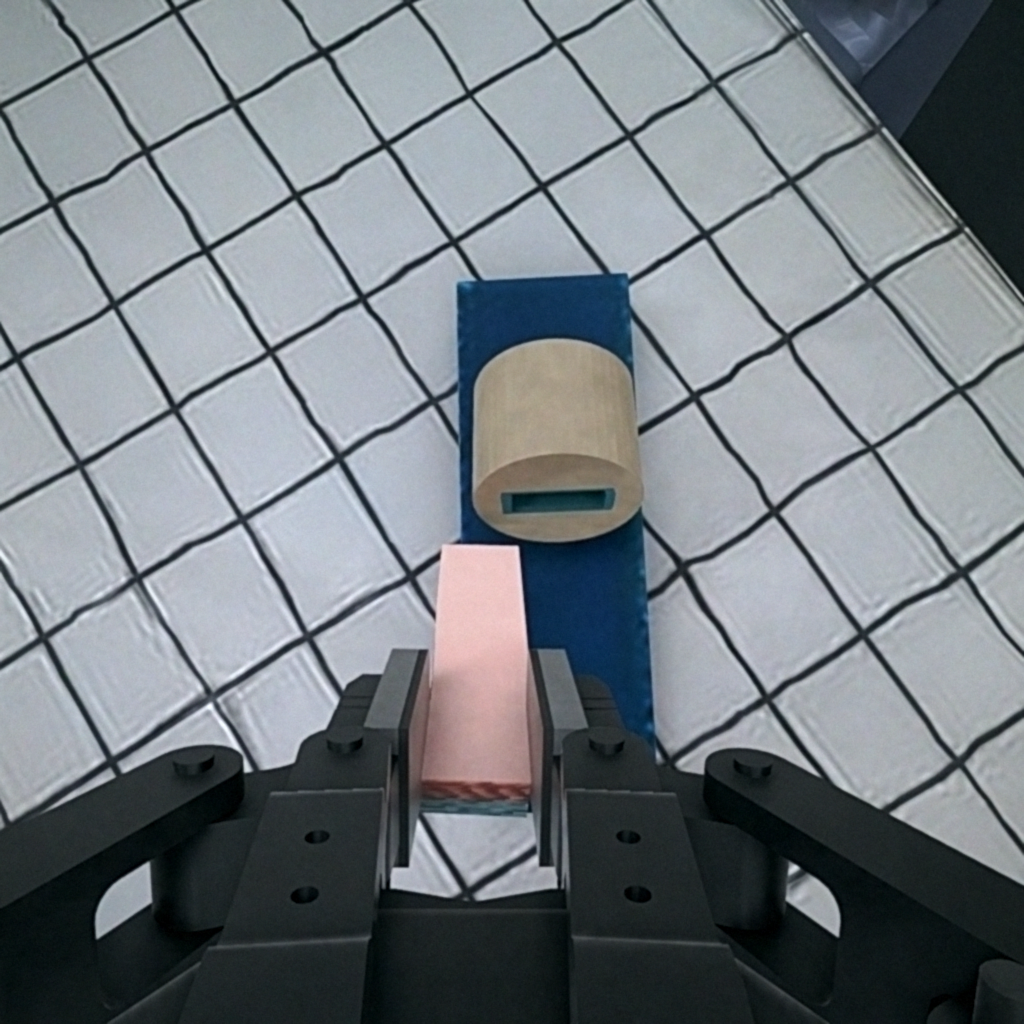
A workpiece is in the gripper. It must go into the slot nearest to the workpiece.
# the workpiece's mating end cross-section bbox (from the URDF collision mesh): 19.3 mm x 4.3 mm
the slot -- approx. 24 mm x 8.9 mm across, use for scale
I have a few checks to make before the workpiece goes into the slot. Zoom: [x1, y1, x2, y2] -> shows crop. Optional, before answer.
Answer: [290, 460, 680, 850]
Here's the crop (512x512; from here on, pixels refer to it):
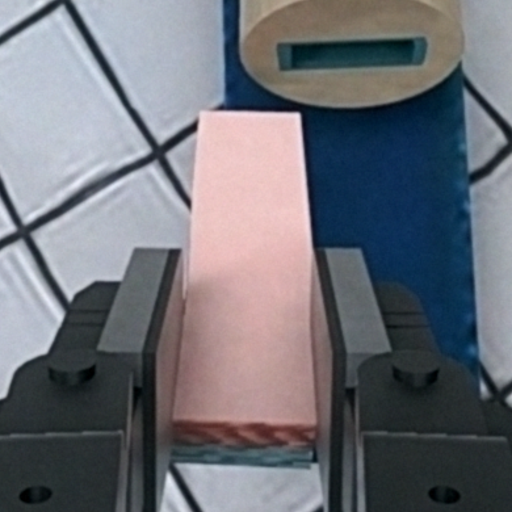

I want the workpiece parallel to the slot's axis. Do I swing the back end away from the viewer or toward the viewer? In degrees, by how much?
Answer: 27° away

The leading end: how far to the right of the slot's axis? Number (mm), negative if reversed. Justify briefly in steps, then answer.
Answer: Leading end at (250, 119), slot at (352, 54)
Gap along the axis ≈ 11.8 mm
Pushed straight in, it lands at (250, 66)
Its miss has a component of 101.4 px to the left
Scale that way ≈ 5.18 px/mm
Offset = 101.4 / 5.18 = 19.6 mm
So: -19.6

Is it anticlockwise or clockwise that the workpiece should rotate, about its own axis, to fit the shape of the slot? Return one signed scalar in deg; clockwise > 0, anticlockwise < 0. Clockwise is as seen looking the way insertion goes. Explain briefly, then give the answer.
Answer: Across its leading end, its midline runs from (200, 118) to (300, 119)
Matched to the slot, that would run from (200, 122) to (300, 116)
So it's rolled about 6° clockwise
So: -6

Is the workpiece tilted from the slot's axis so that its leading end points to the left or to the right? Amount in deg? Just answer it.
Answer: 1° left

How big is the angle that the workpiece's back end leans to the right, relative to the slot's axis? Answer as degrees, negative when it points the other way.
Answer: 1

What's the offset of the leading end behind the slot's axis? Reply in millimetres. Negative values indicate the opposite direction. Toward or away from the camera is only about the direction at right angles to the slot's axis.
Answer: 3.6

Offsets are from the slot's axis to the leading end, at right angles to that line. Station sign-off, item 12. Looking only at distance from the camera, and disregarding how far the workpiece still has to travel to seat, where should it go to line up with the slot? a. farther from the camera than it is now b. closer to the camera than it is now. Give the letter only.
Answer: b
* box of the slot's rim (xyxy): [288, 39, 415, 68]
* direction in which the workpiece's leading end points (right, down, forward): [-0.02, -0.53, 0.85]
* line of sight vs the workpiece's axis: 35°
